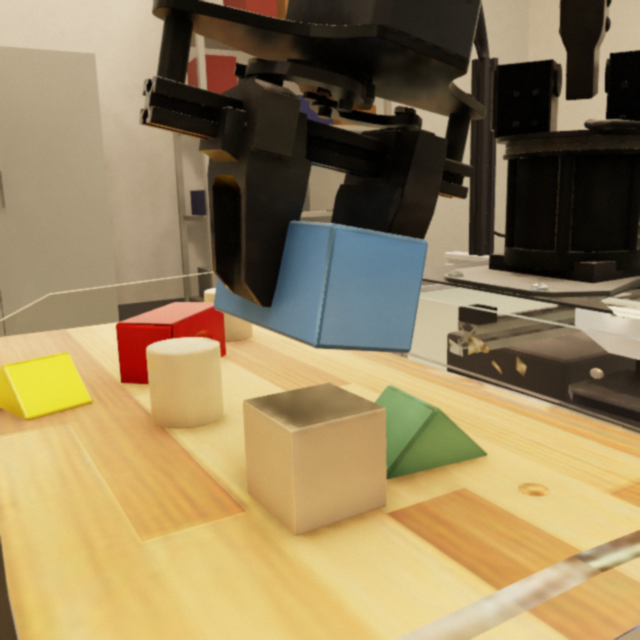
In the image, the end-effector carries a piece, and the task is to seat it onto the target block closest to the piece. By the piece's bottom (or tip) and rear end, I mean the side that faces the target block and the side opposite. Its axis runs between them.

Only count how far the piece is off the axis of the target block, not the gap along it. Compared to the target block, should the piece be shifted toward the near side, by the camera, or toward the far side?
Toward the near side, 4 mm.
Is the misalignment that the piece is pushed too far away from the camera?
Yes
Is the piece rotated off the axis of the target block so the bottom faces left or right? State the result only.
Left
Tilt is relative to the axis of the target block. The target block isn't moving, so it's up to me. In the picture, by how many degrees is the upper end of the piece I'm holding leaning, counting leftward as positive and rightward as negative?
-10°
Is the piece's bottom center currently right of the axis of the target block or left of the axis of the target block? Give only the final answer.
Left
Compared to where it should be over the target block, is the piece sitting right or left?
left
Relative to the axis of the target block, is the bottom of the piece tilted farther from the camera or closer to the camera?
Closer
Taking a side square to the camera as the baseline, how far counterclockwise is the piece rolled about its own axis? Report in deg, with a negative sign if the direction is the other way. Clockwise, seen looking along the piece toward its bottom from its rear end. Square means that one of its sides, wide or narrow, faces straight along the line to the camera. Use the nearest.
31
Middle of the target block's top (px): [312, 403]
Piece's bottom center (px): [302, 329]
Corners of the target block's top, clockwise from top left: [240, 399], [329, 381], [388, 407], [290, 430]
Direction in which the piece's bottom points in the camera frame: [-0.14, 0.98, 0.10]
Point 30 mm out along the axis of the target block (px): [308, 296]
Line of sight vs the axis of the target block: 72°
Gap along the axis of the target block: 0.020 m
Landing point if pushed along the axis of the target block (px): [304, 399]
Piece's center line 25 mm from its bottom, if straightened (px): [298, 238]
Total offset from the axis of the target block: 0.004 m
